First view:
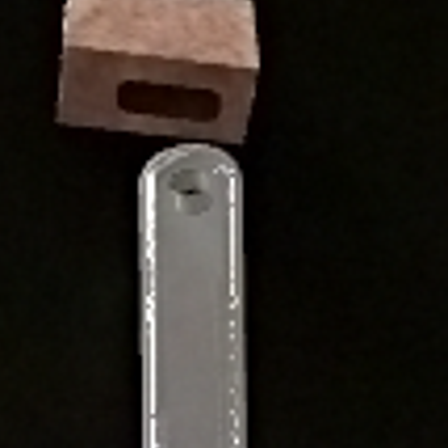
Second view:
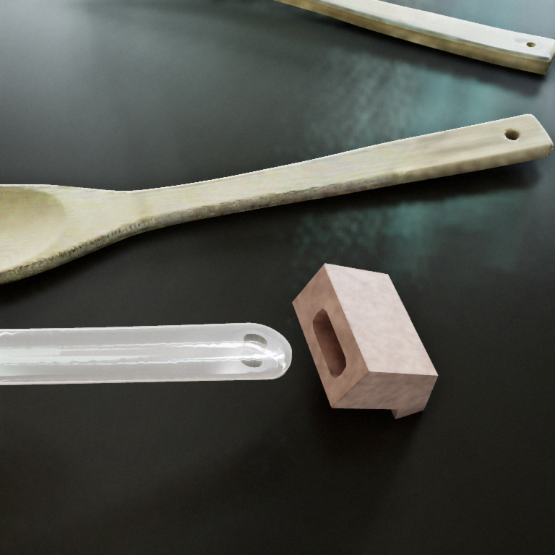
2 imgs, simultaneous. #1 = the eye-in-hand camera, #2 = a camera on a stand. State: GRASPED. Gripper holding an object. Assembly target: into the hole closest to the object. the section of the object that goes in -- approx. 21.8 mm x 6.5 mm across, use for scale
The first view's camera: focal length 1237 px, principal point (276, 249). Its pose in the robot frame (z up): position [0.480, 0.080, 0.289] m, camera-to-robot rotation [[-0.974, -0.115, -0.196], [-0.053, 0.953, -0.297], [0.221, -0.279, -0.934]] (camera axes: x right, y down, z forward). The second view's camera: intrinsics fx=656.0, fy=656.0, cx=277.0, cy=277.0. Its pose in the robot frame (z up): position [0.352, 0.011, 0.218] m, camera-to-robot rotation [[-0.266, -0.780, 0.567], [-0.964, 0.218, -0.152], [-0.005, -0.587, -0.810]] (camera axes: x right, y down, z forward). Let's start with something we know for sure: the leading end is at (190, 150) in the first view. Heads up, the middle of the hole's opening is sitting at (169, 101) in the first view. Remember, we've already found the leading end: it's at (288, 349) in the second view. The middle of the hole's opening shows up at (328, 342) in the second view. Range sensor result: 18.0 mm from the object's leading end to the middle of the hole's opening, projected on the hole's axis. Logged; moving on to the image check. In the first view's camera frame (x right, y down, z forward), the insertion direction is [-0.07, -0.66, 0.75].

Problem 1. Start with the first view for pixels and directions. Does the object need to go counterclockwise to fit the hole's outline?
No

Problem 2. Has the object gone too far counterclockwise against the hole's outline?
Yes

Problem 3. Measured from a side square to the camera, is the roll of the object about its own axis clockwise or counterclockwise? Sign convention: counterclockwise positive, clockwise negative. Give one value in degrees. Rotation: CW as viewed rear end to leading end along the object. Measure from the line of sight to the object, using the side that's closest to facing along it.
+7

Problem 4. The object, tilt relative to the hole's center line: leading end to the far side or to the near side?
Near side

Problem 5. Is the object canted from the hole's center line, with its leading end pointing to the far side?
No

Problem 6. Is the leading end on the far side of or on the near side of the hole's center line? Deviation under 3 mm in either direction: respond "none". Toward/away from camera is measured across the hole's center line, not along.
none

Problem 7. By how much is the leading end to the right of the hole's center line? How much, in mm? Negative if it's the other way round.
+4

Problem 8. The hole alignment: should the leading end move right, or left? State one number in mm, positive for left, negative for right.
+4
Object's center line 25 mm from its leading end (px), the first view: (192, 239)
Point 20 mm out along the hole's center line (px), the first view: (170, 155)
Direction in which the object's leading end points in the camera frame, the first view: [-0.06, -0.77, 0.64]
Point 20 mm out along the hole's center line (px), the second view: (278, 338)
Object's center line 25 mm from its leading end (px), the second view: (212, 352)
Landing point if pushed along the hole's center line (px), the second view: (333, 352)
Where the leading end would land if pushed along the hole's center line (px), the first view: (188, 102)

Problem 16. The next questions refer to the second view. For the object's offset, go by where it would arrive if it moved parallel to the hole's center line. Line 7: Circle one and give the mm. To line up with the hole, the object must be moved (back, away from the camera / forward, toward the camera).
Back, away from the camera, 3 mm

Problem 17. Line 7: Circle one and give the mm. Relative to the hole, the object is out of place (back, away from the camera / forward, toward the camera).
Forward, toward the camera, 3 mm
